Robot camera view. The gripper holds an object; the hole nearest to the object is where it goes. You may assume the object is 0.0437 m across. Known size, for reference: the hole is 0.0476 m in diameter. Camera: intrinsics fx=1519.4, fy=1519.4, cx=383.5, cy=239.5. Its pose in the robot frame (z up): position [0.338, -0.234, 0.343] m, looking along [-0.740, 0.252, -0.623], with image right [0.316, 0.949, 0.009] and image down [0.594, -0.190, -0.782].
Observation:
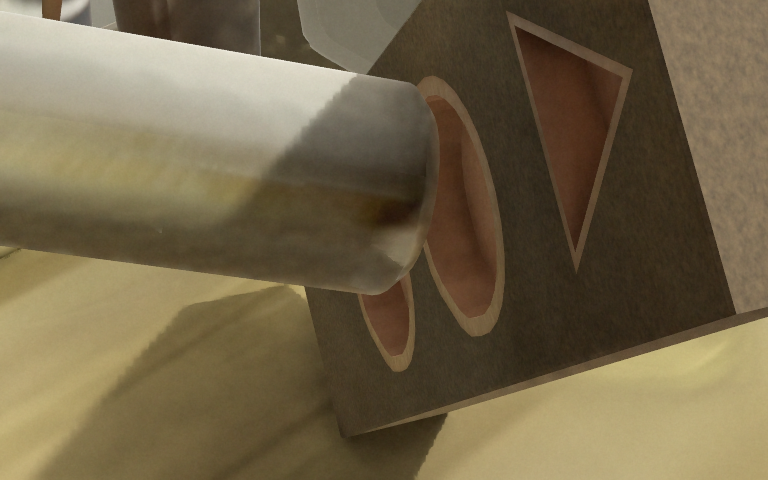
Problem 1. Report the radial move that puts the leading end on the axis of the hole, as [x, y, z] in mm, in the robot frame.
[-0.4, 0.0, -7.0]
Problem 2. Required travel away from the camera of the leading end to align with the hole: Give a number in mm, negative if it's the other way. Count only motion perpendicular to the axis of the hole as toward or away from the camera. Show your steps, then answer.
Leading end at (409, 191), hole at (452, 208)
Gap along the axis ≈ 9.9 mm
Pushed straight in, it lands at (454, 182)
Its miss has a component of 7.0 px closer to the camera
Scale that way ≈ 1.5 px/mm
Offset = 7.0 / 1.5 = 4.7 mm
=> +4.7
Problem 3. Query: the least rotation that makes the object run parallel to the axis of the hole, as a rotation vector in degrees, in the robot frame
[16, 0, 11]
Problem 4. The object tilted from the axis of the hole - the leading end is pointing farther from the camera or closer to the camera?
farther
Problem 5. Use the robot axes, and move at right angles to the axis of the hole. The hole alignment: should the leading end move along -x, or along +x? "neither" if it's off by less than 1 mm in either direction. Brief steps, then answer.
Move down in the image ≈ 5.2 mm, along [0.63, 0.01, -0.78]
Move farther from the camera ≈ 4.7 mm, along [-0.78, -0.01, -0.63]
x: 5.2 × 0.63 + 4.7 × -0.78 = -0.4 mm
=> neither
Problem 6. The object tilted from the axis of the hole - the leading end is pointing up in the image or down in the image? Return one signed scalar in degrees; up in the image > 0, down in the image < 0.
-19
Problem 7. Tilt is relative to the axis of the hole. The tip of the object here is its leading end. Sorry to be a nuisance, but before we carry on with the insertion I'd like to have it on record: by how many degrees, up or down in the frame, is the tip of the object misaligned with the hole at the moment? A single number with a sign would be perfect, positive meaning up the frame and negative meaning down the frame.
-19°
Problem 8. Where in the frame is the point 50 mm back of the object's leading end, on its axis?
(170, 154)
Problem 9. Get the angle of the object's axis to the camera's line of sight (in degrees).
73 degrees
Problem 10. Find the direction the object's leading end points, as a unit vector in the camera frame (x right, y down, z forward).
[0.95, 0.14, 0.28]
